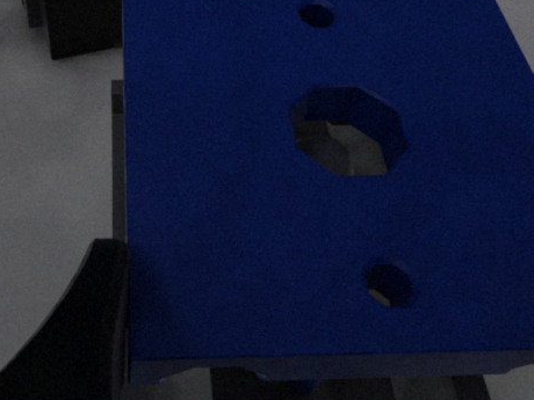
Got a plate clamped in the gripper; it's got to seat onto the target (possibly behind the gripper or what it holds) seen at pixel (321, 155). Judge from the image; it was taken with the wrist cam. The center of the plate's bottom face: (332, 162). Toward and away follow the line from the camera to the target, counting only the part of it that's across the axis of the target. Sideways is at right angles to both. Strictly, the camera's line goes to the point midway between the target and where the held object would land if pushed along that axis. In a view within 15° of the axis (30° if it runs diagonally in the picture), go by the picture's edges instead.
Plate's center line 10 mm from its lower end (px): (345, 134)
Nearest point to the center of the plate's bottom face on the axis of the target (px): (324, 149)
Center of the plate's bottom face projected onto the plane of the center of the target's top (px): (330, 168)
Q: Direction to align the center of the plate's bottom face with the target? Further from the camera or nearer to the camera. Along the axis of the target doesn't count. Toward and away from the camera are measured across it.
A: Further
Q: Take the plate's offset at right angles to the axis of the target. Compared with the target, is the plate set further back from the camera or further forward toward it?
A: Further forward
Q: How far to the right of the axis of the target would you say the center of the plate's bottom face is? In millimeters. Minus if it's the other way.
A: +3
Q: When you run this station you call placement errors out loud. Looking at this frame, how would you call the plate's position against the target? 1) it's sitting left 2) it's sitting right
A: 2
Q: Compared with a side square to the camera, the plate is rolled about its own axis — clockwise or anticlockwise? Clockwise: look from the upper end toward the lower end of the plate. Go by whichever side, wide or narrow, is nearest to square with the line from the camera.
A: Anticlockwise
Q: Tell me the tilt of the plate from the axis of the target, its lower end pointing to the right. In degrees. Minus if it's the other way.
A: -1
